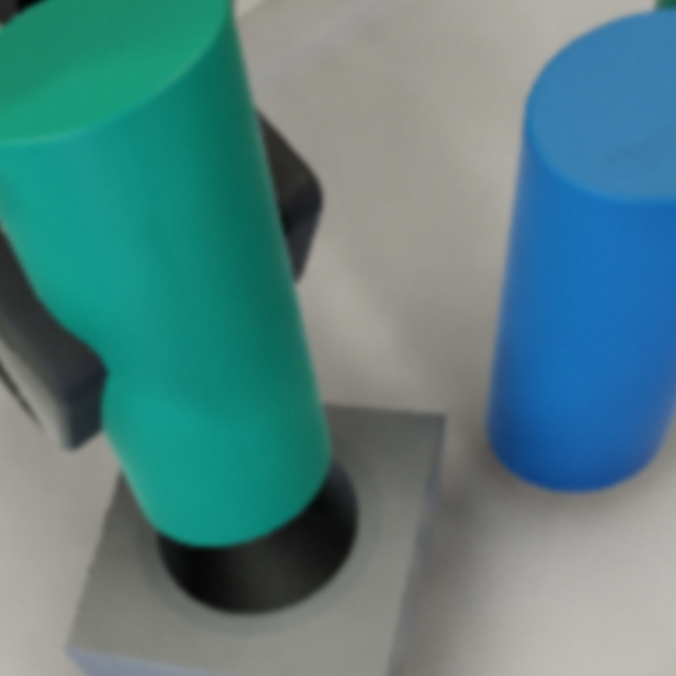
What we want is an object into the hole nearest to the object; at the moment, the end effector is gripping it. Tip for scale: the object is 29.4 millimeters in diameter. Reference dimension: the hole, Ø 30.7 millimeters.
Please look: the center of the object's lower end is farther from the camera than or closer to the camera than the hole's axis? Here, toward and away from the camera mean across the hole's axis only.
farther
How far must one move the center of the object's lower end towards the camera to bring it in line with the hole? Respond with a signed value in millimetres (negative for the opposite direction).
6
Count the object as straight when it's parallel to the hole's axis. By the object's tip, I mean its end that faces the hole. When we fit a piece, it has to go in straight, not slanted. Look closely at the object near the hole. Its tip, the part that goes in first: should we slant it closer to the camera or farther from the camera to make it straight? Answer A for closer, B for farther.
B
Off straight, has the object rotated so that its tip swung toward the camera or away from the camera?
Toward the camera
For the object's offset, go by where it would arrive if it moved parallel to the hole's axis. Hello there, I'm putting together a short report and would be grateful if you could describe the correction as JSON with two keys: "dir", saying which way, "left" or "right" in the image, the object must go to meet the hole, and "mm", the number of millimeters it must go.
{"dir": "right", "mm": 1}
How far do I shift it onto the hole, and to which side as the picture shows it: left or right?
1 mm to the right
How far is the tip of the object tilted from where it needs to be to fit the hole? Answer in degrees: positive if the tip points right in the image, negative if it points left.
+2°
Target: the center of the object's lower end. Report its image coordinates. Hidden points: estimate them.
[232, 469]
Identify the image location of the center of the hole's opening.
[255, 521]
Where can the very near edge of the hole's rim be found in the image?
[281, 609]
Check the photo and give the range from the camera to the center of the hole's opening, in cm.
14.6 cm
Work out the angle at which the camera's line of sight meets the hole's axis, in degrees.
30°
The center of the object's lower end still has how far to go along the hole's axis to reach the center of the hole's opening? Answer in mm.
6 mm
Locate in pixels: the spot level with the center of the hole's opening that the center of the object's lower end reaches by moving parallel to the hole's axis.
[239, 490]
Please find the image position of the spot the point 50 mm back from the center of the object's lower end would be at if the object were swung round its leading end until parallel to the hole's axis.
[149, 194]
